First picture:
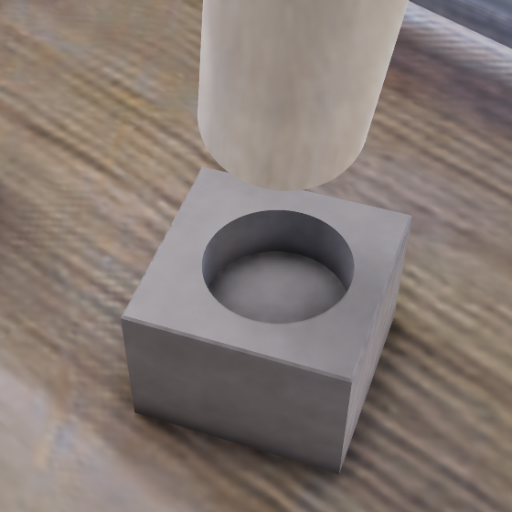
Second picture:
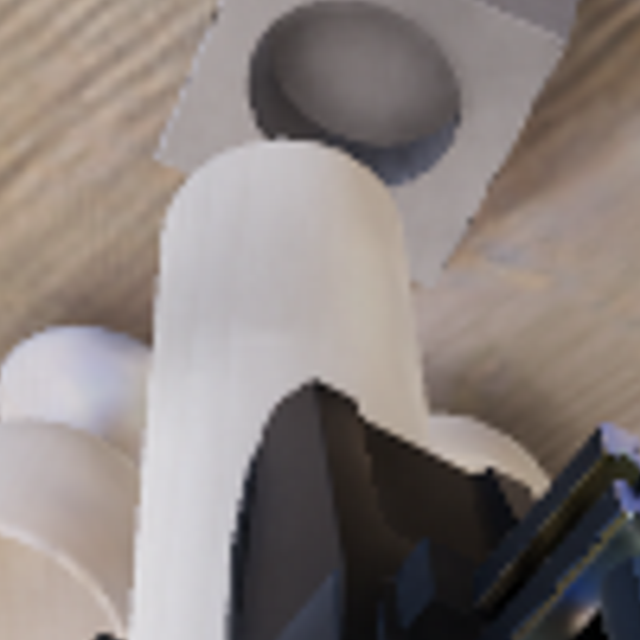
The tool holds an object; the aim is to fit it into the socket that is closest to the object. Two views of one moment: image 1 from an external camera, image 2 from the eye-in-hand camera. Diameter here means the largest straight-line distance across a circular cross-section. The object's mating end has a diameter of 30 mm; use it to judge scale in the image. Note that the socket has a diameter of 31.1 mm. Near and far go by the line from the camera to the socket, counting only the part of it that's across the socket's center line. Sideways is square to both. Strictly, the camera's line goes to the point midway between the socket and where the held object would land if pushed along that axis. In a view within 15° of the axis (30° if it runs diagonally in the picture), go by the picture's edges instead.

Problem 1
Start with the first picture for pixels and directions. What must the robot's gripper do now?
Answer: Tilt the object's tail end 5° left and 15° away from the camera, pivoting on its leading end. Then push it straight in.

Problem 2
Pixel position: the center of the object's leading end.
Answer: (282, 117)

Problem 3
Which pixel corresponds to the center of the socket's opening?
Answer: (277, 264)

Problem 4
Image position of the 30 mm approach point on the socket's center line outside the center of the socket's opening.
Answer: (281, 153)

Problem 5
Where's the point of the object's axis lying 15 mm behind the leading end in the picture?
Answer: (292, 63)

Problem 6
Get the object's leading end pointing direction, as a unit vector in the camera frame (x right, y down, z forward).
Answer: [-0.01, 0.37, 0.93]

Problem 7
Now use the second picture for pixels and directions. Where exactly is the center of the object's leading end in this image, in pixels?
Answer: (283, 245)

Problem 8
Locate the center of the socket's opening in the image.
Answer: (352, 96)

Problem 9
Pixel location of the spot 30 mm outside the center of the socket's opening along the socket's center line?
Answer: (301, 210)

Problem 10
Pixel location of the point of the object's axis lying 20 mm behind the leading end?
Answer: (285, 334)

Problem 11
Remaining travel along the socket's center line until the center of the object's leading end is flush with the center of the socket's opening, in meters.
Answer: 0.0383 m

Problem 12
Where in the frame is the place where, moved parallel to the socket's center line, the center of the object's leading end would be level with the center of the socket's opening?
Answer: (350, 96)

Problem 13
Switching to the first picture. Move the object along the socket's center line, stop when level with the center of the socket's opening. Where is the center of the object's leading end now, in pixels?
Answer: (277, 263)

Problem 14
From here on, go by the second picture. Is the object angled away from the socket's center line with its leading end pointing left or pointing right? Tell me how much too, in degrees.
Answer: 13° left

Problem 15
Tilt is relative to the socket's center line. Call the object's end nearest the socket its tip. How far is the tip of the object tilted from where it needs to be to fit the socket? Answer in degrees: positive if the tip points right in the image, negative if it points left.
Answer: -13°
